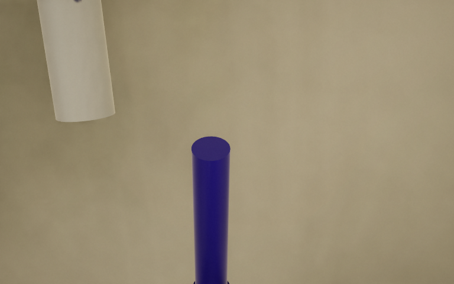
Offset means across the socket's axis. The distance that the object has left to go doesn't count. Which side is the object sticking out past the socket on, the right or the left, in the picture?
right
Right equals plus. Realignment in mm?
-18 mm
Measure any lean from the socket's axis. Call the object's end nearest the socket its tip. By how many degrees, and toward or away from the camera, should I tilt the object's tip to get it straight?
24 degrees, away from the camera.
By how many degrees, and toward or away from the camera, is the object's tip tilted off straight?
24 degrees, toward the camera.
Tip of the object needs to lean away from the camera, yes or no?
Yes
